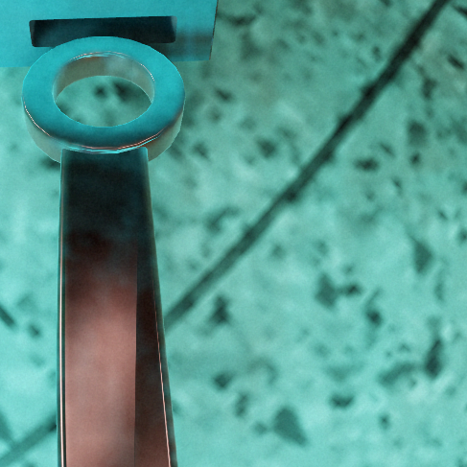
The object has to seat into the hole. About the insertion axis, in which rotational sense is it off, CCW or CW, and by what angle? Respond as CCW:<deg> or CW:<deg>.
CW:2
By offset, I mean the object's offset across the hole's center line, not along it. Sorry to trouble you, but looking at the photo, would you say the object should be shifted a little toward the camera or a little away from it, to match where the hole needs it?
toward
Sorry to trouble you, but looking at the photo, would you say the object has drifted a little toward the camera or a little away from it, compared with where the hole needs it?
away
